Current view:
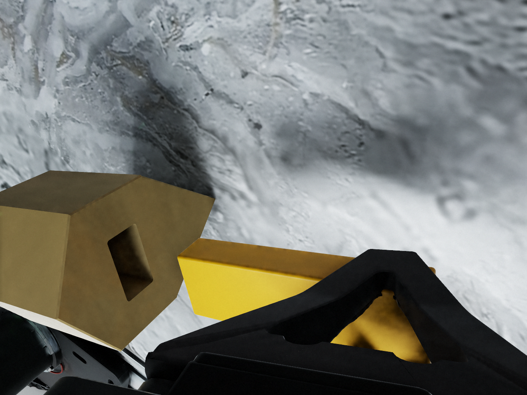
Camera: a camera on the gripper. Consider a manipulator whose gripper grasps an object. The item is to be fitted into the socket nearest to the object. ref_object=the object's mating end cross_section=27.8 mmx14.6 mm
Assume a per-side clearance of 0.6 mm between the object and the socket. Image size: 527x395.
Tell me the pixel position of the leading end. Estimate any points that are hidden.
(196, 275)

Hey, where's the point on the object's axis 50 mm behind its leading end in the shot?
(311, 297)

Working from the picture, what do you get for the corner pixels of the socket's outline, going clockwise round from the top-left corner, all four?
(106, 241), (135, 222), (153, 280), (128, 302)

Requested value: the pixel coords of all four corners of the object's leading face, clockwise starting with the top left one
(175, 256), (198, 236), (214, 293), (193, 315)

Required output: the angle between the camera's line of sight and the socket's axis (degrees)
44.8 degrees

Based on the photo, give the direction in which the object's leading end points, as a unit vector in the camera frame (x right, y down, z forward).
[-0.86, -0.05, 0.51]

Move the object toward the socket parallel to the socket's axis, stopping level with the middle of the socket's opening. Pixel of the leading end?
(146, 266)

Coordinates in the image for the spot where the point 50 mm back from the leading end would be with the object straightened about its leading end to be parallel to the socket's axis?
(312, 298)

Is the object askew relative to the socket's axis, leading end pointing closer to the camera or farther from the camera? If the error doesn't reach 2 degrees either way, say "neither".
neither

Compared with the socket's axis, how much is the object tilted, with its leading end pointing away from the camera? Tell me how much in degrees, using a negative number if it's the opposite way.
1.5

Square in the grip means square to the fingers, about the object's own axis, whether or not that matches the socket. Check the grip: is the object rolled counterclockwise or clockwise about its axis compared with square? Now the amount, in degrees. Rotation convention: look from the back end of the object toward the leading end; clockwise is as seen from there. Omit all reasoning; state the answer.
counterclockwise, 1.2 degrees

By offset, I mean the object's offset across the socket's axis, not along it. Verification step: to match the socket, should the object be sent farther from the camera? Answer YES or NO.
NO
